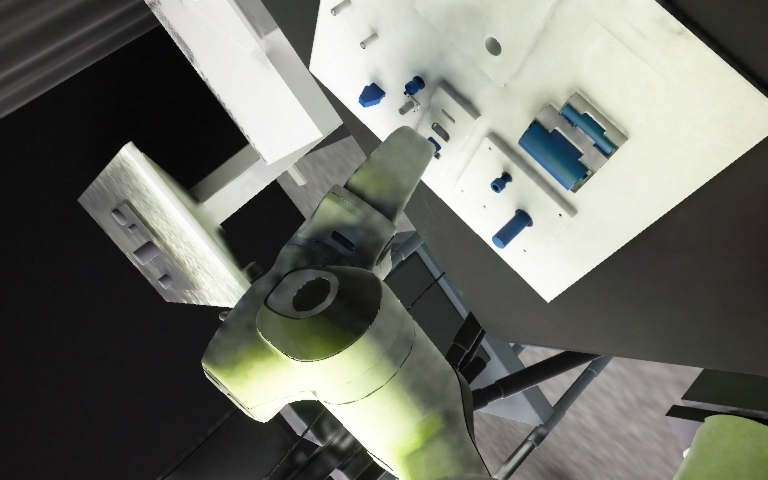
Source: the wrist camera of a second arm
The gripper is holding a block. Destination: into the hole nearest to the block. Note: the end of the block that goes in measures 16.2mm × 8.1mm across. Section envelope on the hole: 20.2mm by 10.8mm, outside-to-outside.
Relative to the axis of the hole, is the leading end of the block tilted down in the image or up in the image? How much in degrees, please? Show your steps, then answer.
Leading end at (435, 143)
10 mm back along its center line: (428, 149)
If it were straight, that would be at (428, 149)
The difference has a component of 0.1 px down in the image
At about 1.02 px/mm, that's 0.1 / 1.02 = 0.1 mm
Its tail end leans asin(0.1 / 10) = 1° that way, so its leading end points up in the image
Answer: 1 deg up
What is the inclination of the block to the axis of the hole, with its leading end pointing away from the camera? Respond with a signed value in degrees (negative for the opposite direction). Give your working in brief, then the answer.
If it were straight, the block would be seen about 59° from end-on
It's seen about 58° from end-on
Its tail end leans 59 - 58 = 1° towards the camera, so its leading end points away from the camera
Answer: 1
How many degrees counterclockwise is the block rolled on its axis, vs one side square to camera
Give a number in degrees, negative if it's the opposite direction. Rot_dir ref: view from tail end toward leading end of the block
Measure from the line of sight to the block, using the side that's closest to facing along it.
5
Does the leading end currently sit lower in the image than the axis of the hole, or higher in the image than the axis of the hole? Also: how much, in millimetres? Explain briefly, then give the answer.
Leading end at (435, 143), hole at (440, 132)
Gap along the axis ≈ 13.5 mm
Pushed straight in, it lands at (444, 135)
Its miss has a component of 4.9 px down in the image
Scale that way ≈ 1.01 px/mm
Offset = 4.9 / 1.01 = 4.9 mm
Answer: 4.9 mm lower
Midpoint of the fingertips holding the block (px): (423, 150)
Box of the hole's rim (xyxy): [432, 123, 448, 140]
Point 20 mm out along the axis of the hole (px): (427, 143)
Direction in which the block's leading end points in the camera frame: [0.68, -0.61, 0.41]
